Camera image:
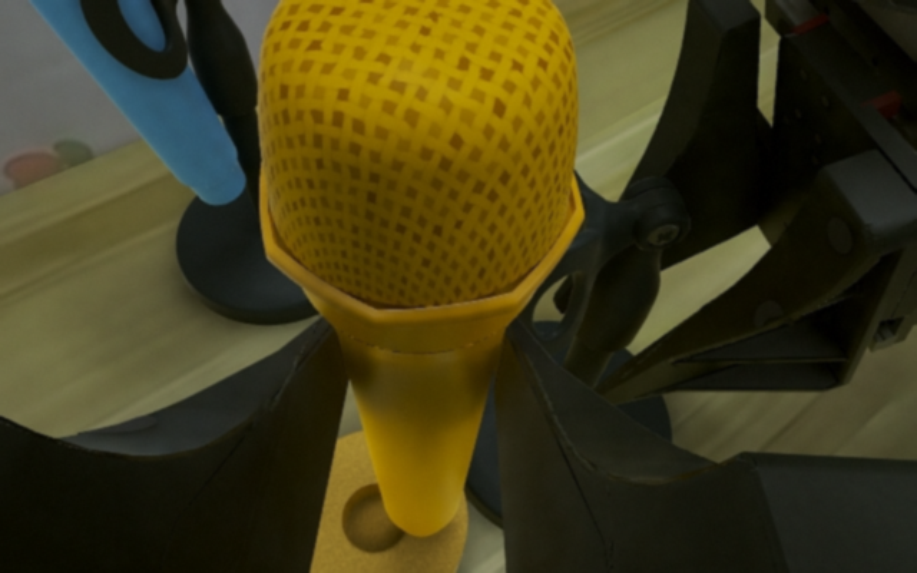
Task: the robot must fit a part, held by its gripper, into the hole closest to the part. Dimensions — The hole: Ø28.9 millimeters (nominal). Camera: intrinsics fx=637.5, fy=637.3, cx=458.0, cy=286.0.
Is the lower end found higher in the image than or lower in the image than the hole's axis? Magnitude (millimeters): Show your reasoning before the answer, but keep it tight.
Lower end at (421, 506), hole at (375, 517)
Gap along the axis ≈ 11.3 mm
Pushed straight in, it lands at (422, 512)
Its miss has a component of 4.6 px up in the image
Scale that way ≈ 2.4 px/mm
Offset = 4.6 / 2.4 = 1.9 mm
=> higher, 1.9 mm

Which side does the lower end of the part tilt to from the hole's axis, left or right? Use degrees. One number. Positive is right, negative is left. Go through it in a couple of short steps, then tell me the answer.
Lower end at (421, 506)
50 mm back along its center line: (421, 470)
If it were straight, that would be at (420, 470)
The difference has a component of 1.0 px right
At about 2.84 px/mm, that's 1.0 / 2.84 = 0.4 mm
Its upper end leans asin(0.4 / 50) = 0° that way
=> 0

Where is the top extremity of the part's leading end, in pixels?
(422, 477)

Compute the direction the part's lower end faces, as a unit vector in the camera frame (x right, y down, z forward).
[-0.05, 0.54, 0.84]

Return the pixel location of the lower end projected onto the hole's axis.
(373, 510)

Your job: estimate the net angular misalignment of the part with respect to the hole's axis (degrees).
0 degrees

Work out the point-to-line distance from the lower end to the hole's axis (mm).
20.1 mm
